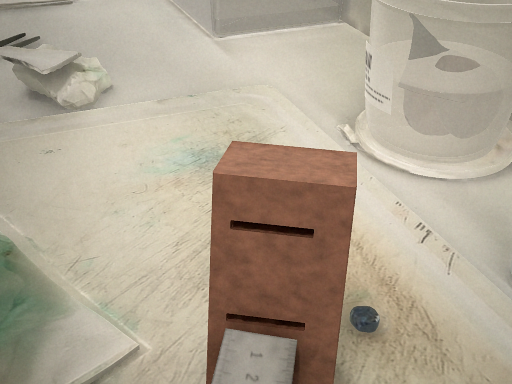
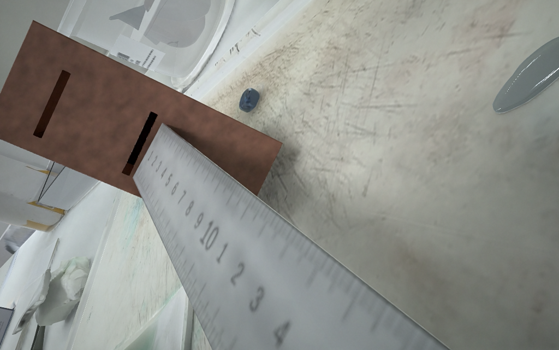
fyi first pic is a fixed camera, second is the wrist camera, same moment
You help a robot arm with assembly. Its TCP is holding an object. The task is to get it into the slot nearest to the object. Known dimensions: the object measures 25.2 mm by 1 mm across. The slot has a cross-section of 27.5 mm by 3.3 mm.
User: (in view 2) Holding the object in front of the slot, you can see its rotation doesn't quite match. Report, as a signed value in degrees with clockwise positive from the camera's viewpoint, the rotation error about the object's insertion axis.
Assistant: +3 degrees

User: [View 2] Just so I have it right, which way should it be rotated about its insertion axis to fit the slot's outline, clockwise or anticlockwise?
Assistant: Anticlockwise

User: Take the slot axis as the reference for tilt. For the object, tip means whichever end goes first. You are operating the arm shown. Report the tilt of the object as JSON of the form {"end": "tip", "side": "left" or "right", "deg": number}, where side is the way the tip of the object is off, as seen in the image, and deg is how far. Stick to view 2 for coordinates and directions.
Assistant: {"end": "tip", "side": "left", "deg": 9}

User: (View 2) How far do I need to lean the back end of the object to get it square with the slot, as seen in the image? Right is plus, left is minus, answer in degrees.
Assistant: -9°

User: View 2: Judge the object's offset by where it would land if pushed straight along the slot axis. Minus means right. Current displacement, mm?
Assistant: -3.3 mm

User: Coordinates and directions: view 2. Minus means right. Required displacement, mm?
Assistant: 3.3 mm

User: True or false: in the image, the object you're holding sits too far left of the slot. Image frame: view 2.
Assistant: False

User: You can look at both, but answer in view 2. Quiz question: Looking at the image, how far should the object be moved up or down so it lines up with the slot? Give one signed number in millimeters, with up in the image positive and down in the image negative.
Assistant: +2.7 mm

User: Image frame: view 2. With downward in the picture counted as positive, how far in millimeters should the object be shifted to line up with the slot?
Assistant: -2.7 mm

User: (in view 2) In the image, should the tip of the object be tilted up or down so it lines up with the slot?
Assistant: down

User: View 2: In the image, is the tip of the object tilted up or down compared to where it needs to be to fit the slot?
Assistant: up
